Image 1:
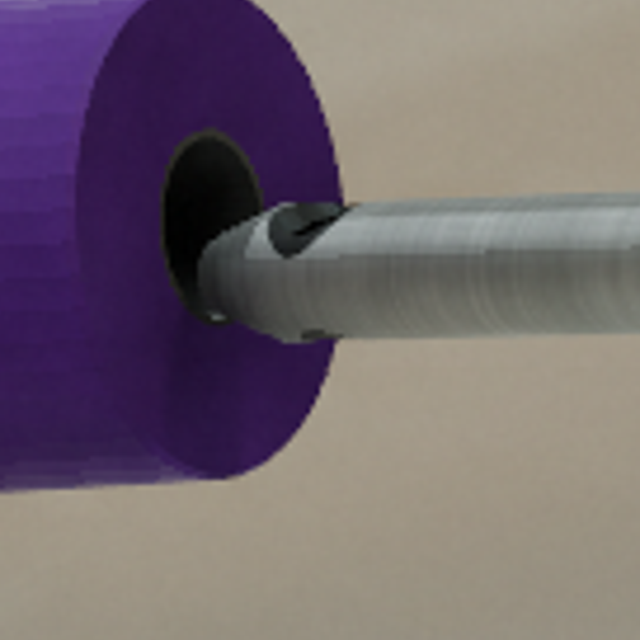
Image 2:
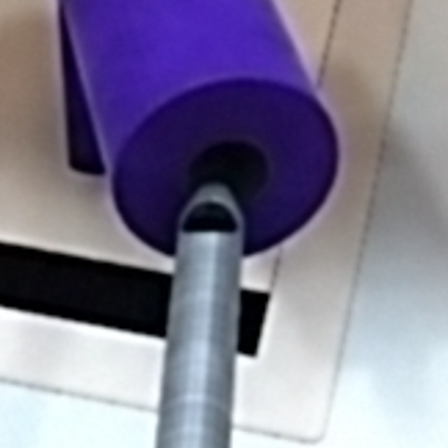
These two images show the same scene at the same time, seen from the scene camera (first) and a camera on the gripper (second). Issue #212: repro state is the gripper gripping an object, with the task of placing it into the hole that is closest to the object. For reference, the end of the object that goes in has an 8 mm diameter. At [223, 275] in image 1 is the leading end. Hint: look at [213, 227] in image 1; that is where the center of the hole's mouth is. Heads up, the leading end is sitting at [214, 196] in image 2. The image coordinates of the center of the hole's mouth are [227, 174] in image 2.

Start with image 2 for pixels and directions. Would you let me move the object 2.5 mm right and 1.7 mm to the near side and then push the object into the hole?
No. Tilt the object's rear end 13° right and 7° to the far side, pivoting on its leading end. Then make that move, and guide it straight in.
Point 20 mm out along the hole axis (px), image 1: [505, 205]
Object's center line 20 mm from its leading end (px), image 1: [459, 268]
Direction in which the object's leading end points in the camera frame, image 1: [-0.65, 0.03, 0.76]
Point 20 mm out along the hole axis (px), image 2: [264, 275]
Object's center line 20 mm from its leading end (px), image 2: [205, 294]
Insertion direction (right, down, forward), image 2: [-0.24, -0.74, 0.62]
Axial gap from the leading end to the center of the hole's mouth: 1.2 mm
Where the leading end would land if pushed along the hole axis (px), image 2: [212, 190]
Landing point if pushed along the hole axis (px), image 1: [205, 276]

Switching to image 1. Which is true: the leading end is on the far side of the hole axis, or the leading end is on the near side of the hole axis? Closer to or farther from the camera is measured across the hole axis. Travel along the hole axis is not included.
Near side

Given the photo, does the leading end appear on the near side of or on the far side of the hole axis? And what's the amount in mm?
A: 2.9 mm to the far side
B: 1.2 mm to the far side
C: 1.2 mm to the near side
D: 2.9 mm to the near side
C
